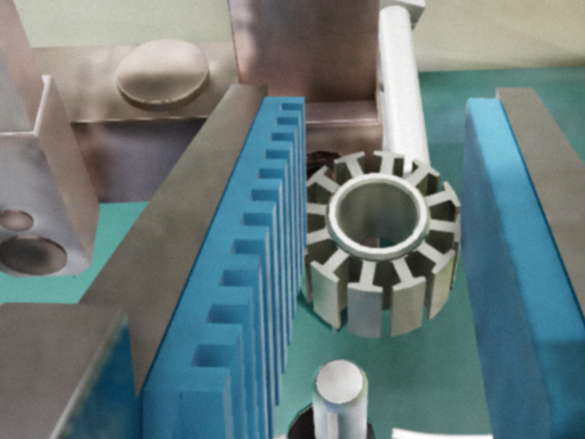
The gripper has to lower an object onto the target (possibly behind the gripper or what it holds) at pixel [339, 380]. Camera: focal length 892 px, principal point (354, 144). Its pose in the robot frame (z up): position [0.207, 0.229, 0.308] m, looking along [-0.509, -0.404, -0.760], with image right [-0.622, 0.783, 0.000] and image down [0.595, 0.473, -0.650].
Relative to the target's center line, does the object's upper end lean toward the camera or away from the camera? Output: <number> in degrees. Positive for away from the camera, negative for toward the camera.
-1
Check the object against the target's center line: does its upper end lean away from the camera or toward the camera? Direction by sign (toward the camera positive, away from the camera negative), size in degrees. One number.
+1
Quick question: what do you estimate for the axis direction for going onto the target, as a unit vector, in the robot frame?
[0.00, 0.00, -1.00]
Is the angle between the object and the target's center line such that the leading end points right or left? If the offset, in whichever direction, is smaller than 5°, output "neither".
neither
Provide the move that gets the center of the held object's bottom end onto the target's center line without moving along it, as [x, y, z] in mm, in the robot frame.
[4.3, -2.2, 0.0]
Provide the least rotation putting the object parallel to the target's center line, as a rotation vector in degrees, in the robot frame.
[1, -1, 0]
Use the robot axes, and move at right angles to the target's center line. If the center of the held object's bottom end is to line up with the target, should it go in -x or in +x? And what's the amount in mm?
+x, 4.3 mm
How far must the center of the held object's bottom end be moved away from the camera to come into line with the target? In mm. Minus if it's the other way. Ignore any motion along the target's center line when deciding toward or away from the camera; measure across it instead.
-2.1
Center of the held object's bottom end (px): (376, 270)
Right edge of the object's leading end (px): (454, 270)
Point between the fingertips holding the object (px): (380, 169)
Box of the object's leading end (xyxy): [297, 206, 453, 341]
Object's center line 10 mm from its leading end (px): (377, 219)
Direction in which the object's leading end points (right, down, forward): [0.00, 0.63, 0.78]
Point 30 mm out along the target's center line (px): (335, 251)
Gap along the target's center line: 23.2 mm
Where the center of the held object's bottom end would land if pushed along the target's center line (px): (372, 366)
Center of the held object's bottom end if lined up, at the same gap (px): (336, 286)
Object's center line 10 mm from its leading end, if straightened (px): (377, 217)
